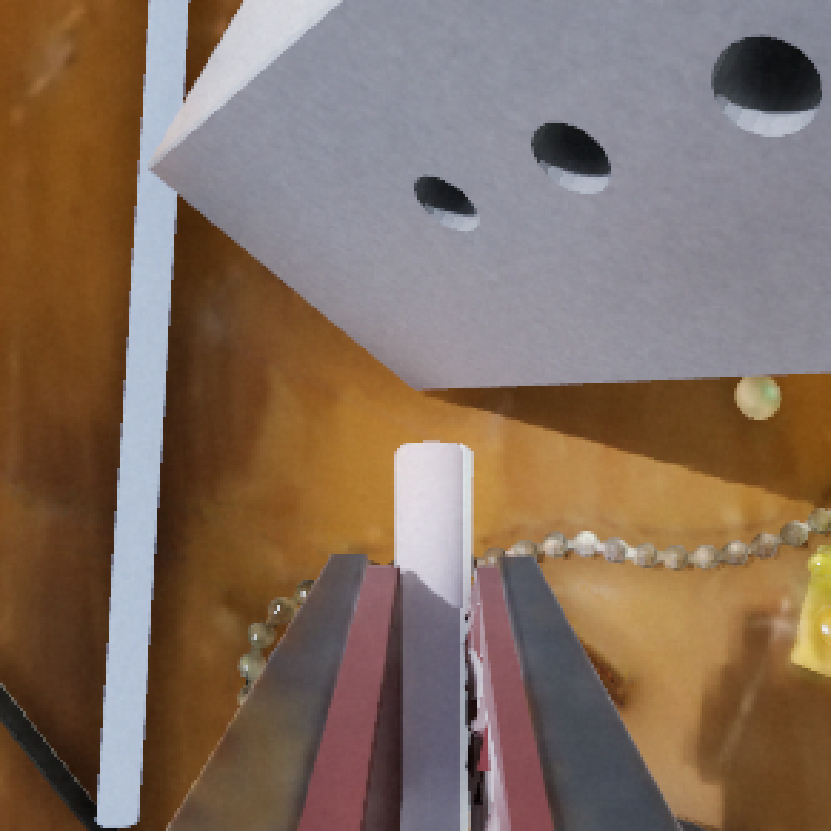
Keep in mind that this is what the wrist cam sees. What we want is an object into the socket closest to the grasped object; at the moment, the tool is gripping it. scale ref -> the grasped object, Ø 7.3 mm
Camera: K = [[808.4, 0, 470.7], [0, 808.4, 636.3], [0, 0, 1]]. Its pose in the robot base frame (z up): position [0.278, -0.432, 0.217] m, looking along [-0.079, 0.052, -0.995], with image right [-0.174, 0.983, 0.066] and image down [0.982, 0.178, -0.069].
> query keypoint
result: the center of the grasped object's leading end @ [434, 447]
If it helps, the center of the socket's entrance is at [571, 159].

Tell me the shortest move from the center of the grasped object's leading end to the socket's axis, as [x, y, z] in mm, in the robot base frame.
[-0.6, -1.9, -4.2]
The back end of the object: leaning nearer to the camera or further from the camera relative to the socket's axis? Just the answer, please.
Further
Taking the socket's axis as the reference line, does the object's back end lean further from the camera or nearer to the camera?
Further
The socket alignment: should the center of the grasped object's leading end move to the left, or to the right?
Left
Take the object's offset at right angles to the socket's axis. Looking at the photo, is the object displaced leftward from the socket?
No
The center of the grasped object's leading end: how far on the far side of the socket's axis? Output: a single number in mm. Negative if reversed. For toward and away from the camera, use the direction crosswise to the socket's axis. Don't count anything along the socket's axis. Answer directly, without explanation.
-4.4
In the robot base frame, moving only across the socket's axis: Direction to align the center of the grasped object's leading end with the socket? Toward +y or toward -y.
-y
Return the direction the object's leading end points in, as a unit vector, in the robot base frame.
[-0.98, -0.17, 0.13]
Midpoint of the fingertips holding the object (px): [432, 667]
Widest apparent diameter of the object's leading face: 77 px
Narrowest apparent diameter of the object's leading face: 13 px
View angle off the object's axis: 80 deg
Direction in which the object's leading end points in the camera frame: [0.01, -1.00, -0.06]
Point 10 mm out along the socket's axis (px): [528, 240]
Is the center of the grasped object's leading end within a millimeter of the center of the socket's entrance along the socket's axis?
No
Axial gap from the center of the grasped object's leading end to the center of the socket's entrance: 35.1 mm
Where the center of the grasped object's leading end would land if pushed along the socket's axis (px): [596, 141]
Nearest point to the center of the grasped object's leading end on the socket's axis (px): [415, 451]
